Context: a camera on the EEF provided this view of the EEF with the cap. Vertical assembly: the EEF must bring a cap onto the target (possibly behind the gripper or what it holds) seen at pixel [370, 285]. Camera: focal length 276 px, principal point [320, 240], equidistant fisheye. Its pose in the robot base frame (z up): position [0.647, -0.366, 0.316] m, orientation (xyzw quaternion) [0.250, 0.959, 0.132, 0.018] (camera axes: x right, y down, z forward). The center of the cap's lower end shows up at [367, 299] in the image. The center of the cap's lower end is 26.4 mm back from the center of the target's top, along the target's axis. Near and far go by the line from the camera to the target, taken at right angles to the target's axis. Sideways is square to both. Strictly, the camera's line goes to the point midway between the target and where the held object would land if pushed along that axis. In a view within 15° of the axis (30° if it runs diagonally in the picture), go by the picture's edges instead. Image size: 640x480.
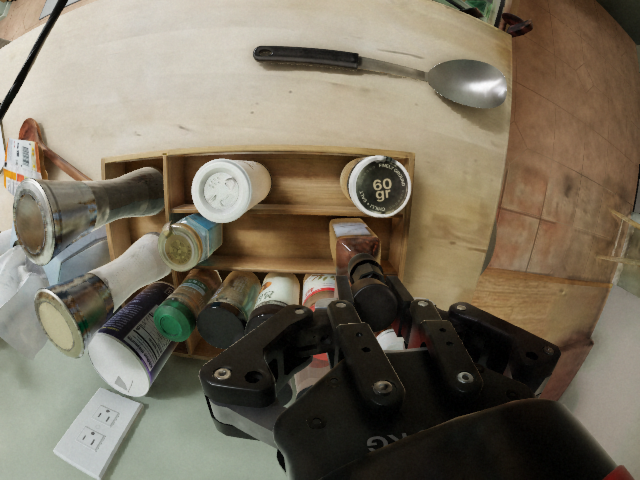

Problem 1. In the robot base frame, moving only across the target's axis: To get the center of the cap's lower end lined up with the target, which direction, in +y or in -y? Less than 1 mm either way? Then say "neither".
+y
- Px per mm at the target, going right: 1.5
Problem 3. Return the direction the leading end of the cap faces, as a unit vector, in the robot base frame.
[0.10, 0.19, -0.98]
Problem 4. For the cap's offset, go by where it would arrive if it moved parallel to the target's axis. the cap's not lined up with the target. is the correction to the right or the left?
to the right
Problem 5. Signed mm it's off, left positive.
5.5 mm
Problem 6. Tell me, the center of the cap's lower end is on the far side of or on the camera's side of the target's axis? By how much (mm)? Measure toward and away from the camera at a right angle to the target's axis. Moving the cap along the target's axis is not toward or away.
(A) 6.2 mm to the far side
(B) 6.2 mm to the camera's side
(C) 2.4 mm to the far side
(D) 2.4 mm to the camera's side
B
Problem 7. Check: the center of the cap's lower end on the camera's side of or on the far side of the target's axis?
Camera's side
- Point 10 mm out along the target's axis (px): [373, 291]
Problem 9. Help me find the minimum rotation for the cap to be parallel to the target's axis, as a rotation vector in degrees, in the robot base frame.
[-11, 6, 0]
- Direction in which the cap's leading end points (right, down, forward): [-0.03, -0.04, 1.00]
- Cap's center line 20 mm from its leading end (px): [374, 308]
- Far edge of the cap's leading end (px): [376, 317]
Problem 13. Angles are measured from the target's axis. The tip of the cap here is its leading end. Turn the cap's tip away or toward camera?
toward
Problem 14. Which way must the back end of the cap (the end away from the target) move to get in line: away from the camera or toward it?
Away from the camera
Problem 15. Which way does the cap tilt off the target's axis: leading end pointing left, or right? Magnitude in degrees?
Left, 5°
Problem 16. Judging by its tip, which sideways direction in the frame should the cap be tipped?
Right
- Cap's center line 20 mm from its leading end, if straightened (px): [374, 316]
